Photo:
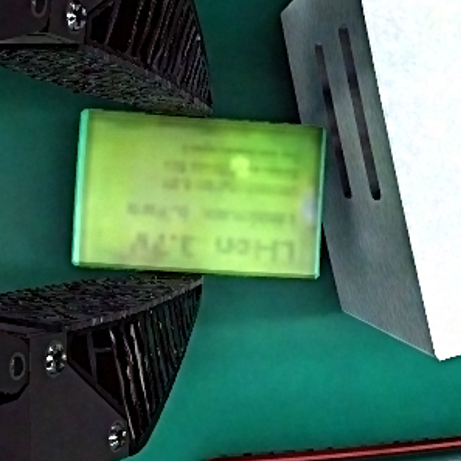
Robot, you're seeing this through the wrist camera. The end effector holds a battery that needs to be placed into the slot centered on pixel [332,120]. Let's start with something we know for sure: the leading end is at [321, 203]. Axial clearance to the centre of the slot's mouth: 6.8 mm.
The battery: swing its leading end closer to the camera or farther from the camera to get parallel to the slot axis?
Farther
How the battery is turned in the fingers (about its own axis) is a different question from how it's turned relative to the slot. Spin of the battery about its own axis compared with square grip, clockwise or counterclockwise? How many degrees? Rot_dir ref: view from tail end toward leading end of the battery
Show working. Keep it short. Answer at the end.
Across its leading end, its midline runs from [317, 279] to [325, 126]
Square in the fingers, that would run from [317, 279] to [326, 126]
So it's rolled about 1° counterclockwise
Answer: Counterclockwise, 1°
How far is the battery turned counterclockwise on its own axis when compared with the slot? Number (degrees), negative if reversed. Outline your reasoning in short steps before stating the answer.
Across its leading end, its midline runs from [317, 279] to [325, 126]
Matched to the slot, that would run from [317, 279] to [326, 126]
So it's rolled about 2° counterclockwise
Answer: +2
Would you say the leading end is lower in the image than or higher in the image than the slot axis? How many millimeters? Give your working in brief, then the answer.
Leading end at [321, 203], slot at [332, 120]
Gap along the axis ≈ 6.8 mm
Pushed straight in, it lands at [349, 196]
Its miss has a component of 78.4 px down in the image
Scale that way ≈ 4.35 px/mm
Offset = 78.4 / 4.35 = 18.0 mm
Answer: Lower, 18.0 mm
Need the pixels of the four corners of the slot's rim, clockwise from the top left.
[313, 44], [320, 39], [352, 198], [344, 198]
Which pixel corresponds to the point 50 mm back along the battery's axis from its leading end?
[102, 189]
